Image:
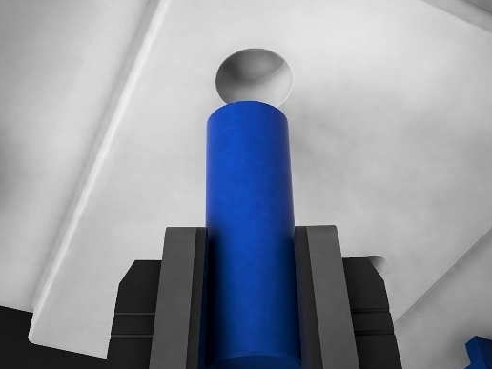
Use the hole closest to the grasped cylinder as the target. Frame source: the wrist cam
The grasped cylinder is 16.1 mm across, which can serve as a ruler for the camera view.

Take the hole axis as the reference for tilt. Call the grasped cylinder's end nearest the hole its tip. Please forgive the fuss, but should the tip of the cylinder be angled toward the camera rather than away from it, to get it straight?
No

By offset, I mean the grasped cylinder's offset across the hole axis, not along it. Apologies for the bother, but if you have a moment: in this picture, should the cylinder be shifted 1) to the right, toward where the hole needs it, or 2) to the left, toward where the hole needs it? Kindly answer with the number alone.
1

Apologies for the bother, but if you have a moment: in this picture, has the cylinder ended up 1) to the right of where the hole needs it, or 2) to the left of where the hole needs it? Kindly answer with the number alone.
2

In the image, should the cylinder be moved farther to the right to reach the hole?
Yes

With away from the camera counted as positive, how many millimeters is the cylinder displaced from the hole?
-4 mm
